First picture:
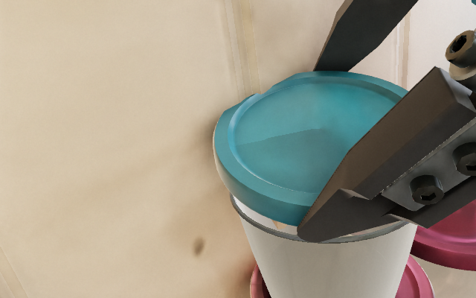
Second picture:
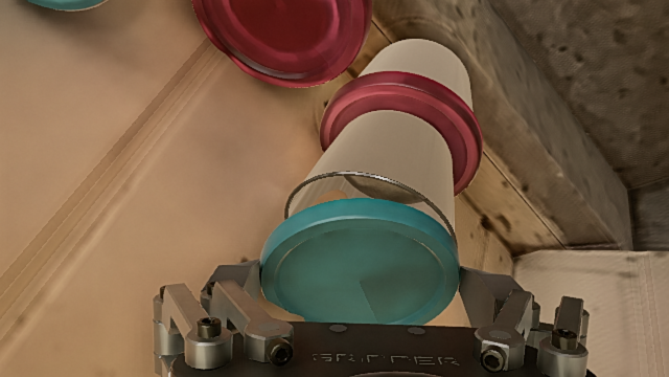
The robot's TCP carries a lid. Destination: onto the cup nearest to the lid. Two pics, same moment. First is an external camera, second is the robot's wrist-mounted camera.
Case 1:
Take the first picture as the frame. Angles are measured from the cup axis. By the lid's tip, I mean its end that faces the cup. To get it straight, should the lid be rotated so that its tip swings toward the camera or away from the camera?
Toward the camera
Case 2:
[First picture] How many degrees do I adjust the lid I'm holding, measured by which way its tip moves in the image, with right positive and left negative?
3°
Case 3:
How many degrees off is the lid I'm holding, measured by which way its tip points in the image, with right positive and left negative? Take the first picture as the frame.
-3°
